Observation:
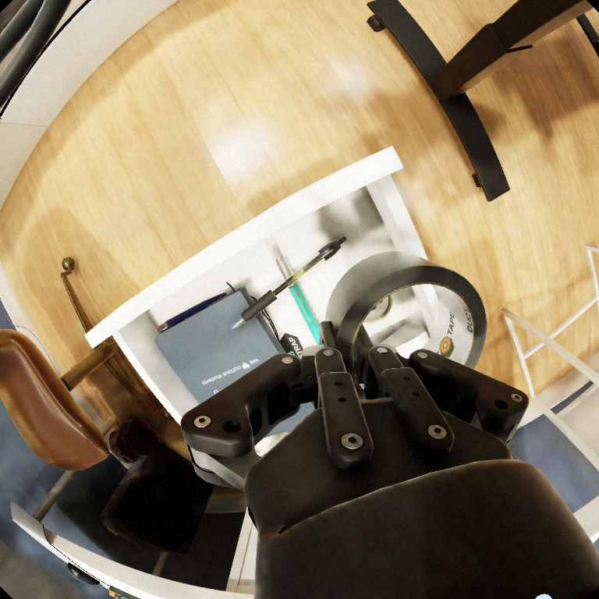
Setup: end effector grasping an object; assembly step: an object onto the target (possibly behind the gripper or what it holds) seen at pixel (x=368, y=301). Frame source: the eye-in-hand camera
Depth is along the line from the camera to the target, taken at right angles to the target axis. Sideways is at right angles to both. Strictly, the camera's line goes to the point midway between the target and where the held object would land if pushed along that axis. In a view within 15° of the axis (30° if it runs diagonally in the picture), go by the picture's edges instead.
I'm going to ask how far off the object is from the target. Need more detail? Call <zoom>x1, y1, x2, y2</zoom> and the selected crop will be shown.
<zoom>270, 200, 490, 420</zoom>
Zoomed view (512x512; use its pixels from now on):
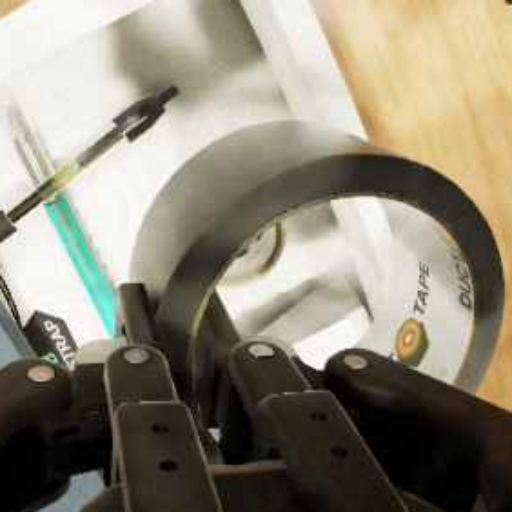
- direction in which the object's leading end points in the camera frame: [-0.02, -0.31, 0.95]
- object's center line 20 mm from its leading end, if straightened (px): [297, 303]

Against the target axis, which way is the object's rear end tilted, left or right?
right

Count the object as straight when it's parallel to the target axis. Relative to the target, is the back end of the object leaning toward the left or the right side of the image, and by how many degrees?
Toward the right side, 6.2 degrees
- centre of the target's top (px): [230, 237]

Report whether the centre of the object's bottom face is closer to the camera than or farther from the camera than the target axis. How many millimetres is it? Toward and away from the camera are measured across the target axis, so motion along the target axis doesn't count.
9.7 mm closer

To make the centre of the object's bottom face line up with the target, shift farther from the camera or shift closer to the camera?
farther
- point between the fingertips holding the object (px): [161, 315]
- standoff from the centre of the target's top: 71.5 mm
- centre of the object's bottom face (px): [283, 275]
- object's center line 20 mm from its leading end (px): [305, 301]
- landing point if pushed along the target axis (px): [246, 205]
